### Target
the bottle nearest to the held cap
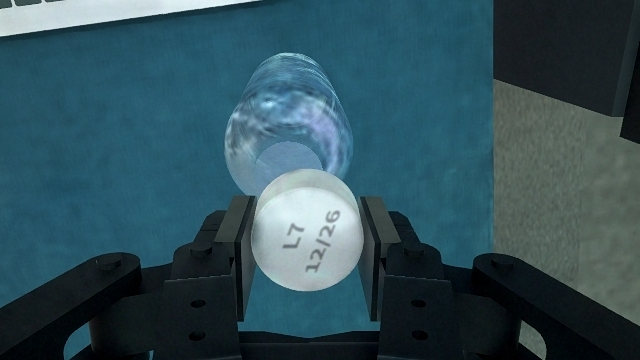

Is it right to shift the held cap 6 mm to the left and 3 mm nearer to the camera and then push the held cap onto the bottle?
Yes. It's already straight, so go ahead.
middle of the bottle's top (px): [288, 175]
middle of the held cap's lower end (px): [307, 218]
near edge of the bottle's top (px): [286, 141]
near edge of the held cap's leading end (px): [305, 168]
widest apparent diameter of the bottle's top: 70 px
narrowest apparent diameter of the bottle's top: 65 px
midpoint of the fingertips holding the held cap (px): [307, 232]
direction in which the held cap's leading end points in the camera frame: [-0.04, -0.30, 0.95]
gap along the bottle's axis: 35 mm
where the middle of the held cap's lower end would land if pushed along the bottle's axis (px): [303, 181]
